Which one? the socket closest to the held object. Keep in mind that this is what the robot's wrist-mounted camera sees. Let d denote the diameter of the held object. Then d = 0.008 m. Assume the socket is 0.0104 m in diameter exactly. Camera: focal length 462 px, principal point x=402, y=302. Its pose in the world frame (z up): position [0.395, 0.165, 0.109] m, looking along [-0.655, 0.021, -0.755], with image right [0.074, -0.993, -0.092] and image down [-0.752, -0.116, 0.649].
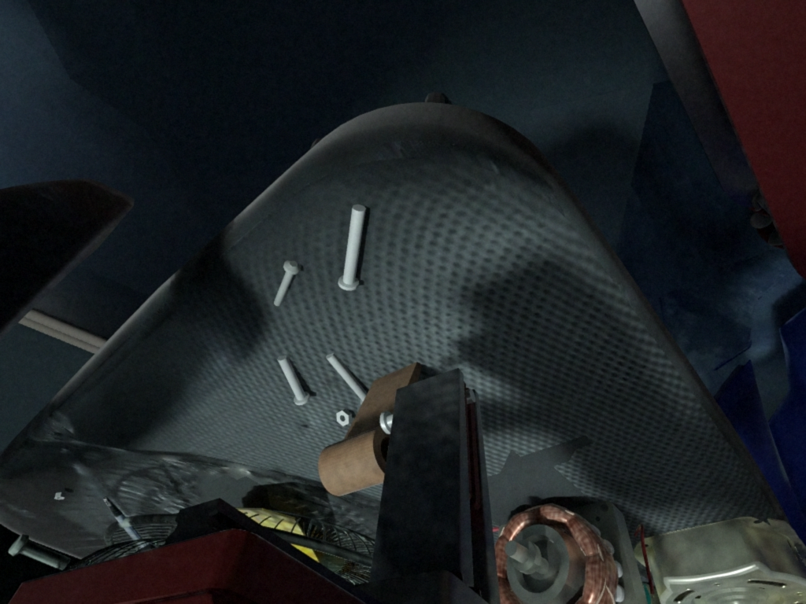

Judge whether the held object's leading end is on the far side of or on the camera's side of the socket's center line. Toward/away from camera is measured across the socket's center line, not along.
Camera's side
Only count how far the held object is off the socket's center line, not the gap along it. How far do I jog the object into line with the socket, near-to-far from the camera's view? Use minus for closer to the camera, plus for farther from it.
+2.5 mm
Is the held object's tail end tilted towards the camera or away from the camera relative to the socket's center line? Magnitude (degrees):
Away, 6°
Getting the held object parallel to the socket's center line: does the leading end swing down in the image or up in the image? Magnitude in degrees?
Down, 3°
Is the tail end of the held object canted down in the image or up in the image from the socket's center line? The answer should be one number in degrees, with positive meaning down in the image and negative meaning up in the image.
3
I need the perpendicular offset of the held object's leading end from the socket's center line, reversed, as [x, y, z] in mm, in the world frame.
[-6.2, -5.5, 5.7]
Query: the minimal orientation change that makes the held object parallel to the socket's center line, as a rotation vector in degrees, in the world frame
[-2, -1, 6]
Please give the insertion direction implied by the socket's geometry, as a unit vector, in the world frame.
[-0.66, 0.75, 0.00]
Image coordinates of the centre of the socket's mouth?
x=389, y=451
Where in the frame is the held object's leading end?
x=383, y=423
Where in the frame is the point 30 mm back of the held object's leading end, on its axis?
x=458, y=399
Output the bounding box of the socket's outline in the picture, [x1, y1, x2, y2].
[380, 437, 398, 465]
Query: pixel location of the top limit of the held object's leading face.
x=380, y=412
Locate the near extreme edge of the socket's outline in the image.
x=381, y=454
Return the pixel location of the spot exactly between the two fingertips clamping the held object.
x=437, y=394
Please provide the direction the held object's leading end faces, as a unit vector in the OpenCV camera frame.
[-0.86, 0.36, 0.37]
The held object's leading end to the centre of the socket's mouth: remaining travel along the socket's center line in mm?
2.8 mm
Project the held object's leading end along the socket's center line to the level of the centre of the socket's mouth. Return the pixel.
x=377, y=426
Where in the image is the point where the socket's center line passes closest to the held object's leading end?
x=395, y=449
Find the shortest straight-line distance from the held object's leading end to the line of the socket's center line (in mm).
10.1 mm
